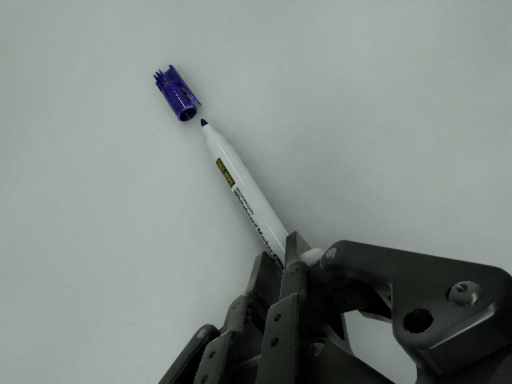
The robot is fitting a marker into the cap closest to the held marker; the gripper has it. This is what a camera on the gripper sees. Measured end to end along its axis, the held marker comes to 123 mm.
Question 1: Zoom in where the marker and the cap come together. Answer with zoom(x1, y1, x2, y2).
zoom(140, 60, 240, 160)
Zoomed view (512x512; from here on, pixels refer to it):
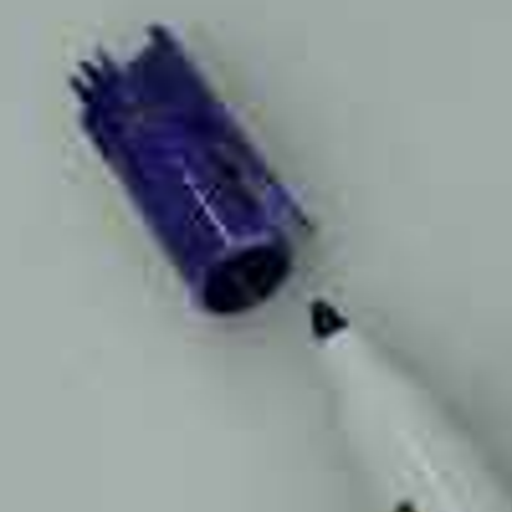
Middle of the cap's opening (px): (244,279)
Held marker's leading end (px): (314,303)
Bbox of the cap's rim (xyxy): [201, 245, 287, 312]
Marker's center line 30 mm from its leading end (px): (425,479)
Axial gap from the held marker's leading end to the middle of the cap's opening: 12.5 mm
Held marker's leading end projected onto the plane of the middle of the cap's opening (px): (268,232)
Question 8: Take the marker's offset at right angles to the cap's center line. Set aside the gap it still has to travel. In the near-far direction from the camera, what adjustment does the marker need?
Move it farther from the camera.
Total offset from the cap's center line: 8.8 mm
